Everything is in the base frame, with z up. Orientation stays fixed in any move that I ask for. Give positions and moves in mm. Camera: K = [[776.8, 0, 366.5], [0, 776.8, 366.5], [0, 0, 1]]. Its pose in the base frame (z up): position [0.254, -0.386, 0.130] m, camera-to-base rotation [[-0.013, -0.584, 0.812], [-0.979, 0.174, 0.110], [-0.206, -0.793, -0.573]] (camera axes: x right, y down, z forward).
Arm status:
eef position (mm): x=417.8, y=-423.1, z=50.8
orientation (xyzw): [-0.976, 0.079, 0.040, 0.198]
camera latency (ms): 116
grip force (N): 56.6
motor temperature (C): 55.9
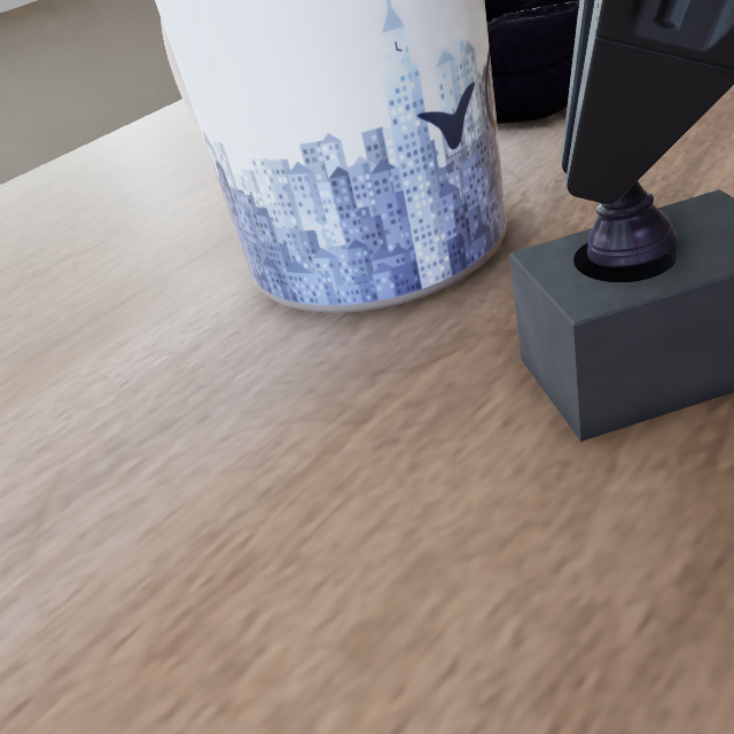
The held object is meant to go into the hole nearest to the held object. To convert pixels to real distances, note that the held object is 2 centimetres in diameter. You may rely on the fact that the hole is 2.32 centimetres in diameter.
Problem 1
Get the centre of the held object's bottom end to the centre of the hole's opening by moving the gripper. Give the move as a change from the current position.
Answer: x=-1.4, y=2.0, z=-1.3
